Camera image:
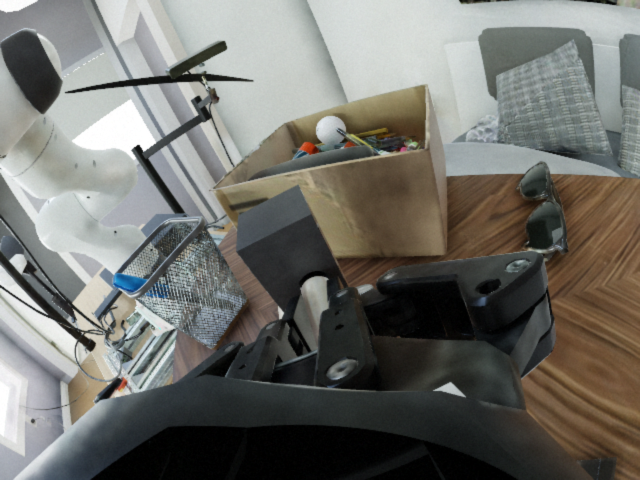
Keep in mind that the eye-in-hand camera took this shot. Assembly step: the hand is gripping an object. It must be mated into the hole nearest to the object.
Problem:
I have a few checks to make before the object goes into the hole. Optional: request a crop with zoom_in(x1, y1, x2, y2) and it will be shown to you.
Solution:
zoom_in(270, 240, 370, 340)
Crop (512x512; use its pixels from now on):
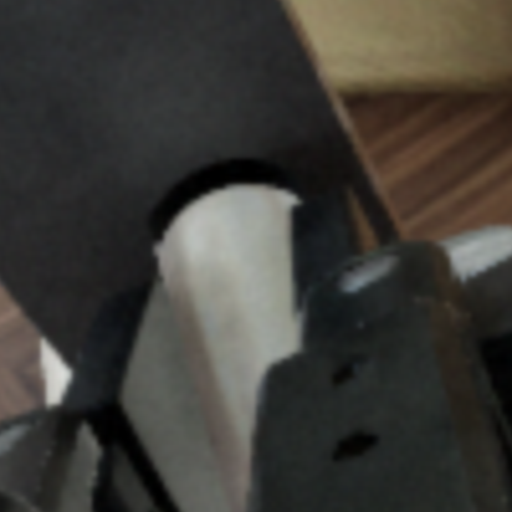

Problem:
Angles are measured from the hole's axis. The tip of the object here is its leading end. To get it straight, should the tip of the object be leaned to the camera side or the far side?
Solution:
Lean it 5° to the far side.

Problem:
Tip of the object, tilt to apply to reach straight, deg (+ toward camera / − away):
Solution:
-5°

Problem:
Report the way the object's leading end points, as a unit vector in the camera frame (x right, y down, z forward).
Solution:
[-0.25, -0.58, 0.77]

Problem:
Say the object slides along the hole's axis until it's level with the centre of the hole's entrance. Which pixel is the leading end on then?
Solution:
x=225, y=217

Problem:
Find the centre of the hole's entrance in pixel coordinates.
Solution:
x=228, y=222

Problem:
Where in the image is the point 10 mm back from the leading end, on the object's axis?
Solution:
x=253, y=301

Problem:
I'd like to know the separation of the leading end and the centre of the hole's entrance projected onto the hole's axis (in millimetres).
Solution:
3.2

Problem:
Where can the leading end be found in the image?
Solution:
x=231, y=235

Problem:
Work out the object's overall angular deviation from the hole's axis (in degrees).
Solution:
5
